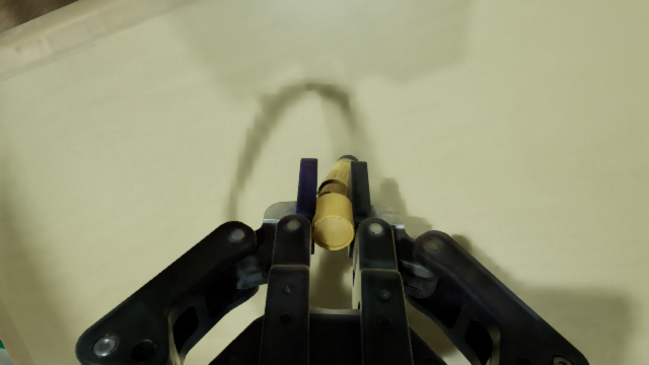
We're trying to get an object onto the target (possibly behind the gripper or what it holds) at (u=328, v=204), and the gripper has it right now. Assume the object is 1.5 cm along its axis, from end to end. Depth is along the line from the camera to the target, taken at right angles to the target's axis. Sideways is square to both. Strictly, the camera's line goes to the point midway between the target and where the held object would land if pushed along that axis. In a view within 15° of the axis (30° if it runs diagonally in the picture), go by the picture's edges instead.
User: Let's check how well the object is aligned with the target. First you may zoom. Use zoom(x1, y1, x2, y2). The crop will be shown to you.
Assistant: zoom(300, 150, 410, 260)
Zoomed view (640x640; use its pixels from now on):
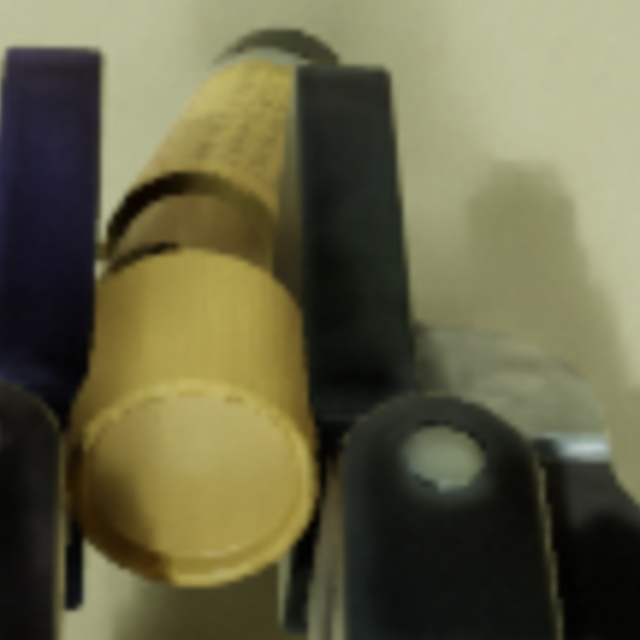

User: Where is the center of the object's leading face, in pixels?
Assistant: [191, 347]

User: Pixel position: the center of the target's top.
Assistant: [165, 319]

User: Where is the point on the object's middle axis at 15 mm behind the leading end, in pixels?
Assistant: [191, 486]

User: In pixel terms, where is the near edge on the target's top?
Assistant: [199, 252]

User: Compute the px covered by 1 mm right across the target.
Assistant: 13.8

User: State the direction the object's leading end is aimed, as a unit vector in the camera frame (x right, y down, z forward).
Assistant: [0.02, -0.50, 0.87]

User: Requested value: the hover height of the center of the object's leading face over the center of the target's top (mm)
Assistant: 16.3 mm

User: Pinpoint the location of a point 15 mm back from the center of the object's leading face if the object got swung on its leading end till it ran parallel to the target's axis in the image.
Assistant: [150, 433]

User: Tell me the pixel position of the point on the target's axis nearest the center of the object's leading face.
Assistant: [122, 401]

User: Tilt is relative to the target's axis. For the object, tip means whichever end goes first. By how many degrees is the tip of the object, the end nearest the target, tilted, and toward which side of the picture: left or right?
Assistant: 14.2° to the left

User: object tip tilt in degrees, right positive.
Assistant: -14.2

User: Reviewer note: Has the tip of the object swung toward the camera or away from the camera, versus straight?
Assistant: The tip has swung 8.5° toward the camera.

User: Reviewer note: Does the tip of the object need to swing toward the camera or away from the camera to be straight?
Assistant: The tip needs to swing 8.5° away from the camera.

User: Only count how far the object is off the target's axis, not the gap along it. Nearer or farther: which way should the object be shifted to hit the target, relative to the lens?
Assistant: Farther

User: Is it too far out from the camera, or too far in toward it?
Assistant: Too far in toward the camera, 5.6 mm.
